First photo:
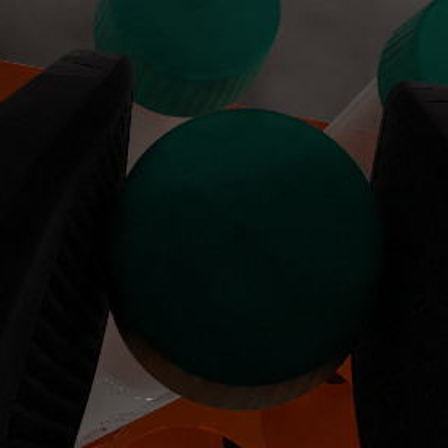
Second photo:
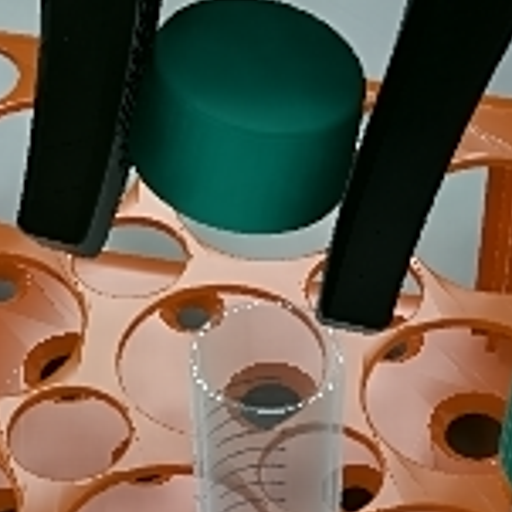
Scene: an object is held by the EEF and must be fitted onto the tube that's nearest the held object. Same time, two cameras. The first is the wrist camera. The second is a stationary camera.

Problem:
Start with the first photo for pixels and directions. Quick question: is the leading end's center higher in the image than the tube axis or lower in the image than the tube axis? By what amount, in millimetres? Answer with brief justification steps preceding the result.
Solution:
Leading end at (240, 268), tube at (152, 315)
Gap along the axis ≈ 26.9 mm
Pushed straight on, it lands at (177, 319)
Its miss has a component of 3.5 px toward the bottom of the picture
Scale that way ≈ 10.24 px/mm
Offset = 3.5 / 10.24 = 0.3 mm
So: 0.3 mm lower

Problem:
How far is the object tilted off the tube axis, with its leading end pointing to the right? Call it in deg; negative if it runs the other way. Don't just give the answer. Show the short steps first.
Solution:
Leading end at (240, 268)
10 mm back along its center line: (247, 241)
If it were straight, that would be at (273, 242)
The difference has a component of 25.5 px to the left
At about 13.5 px/mm, that's 25.5 / 13.5 = 1.9 mm
Its tail end leans asin(1.9 / 10) = 11° that way, so its leading end points to the right
So: 11

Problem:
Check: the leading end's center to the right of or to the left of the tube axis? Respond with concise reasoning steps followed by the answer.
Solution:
Leading end at (240, 268), tube at (152, 315)
Gap along the axis ≈ 26.9 mm
Pushed straight on, it lands at (177, 319)
Its miss has a component of 24.7 px to the right
Scale that way ≈ 9.8 px/mm
Offset = 24.7 / 9.8 = 2.5 mm
So: right
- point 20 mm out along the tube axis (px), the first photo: (192, 278)
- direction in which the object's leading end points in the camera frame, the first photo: [-0.04, 0.42, 0.91]
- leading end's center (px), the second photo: (239, 155)
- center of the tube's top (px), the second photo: (267, 356)
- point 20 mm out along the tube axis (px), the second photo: (266, 214)
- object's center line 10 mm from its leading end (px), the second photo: (258, 73)
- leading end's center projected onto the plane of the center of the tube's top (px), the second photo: (243, 352)
